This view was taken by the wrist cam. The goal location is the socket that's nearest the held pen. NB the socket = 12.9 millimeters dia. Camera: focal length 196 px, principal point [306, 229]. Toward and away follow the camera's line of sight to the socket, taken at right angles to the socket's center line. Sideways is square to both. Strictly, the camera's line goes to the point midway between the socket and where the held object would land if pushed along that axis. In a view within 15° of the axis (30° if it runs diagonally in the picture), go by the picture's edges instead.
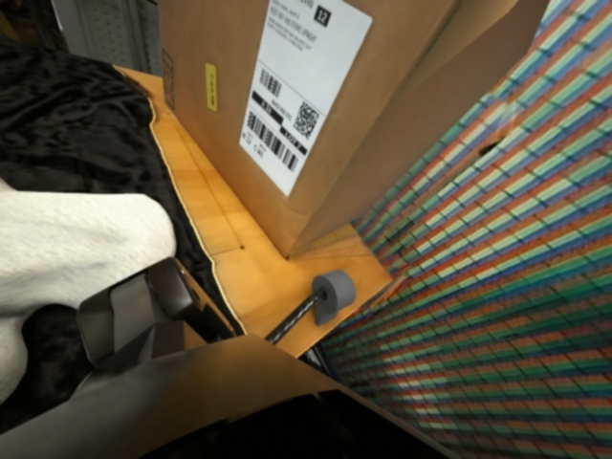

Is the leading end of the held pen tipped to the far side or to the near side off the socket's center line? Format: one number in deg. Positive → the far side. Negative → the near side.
5

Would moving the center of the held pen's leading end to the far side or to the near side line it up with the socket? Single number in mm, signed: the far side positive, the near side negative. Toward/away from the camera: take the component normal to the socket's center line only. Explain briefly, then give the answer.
Leading end at [323, 288], socket at [323, 294]
Gap along the axis ≈ 1.6 mm
Pushed straight in, it lands at [324, 288]
Its miss has a component of 3.4 px to the near side
Scale that way ≈ 0.56 px/mm
Offset = 3.4 / 0.56 = 6.1 mm
Answer: 6.1

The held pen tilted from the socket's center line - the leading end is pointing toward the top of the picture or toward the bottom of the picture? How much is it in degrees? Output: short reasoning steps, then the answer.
Leading end at [323, 288]
50 mm back along its center line: [292, 318]
If it were straight, that would be at [283, 303]
The difference has a component of 17.5 px toward the bottom of the picture
At about 1.17 px/mm, that's 17.5 / 1.17 = 15.0 mm
Its back end leans asin(15.0 / 50) = 17° that way, so its leading end points toward the top of the picture
Answer: 17 degrees up

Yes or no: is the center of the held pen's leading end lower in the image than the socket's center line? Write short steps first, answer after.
Leading end at [323, 288], socket at [323, 294]
Gap along the axis ≈ 1.6 mm
Pushed straight in, it lands at [324, 288]
Its miss has a component of 5.8 px toward the top of the picture
Scale that way ≈ 0.97 px/mm
Offset = 5.8 / 0.97 = 6.0 mm
Answer: No

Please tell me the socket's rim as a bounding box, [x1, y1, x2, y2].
[319, 288, 327, 300]

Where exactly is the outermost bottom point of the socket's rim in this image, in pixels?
[325, 300]

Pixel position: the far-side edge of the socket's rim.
[320, 296]

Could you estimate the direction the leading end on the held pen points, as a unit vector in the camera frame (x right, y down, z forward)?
[0.61, -0.32, 0.72]

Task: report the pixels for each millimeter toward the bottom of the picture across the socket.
1.0

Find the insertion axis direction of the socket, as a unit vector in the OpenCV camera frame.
[0.79, -0.10, 0.60]

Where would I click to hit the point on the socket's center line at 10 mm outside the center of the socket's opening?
[316, 297]

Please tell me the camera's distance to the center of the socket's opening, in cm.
22.7 cm
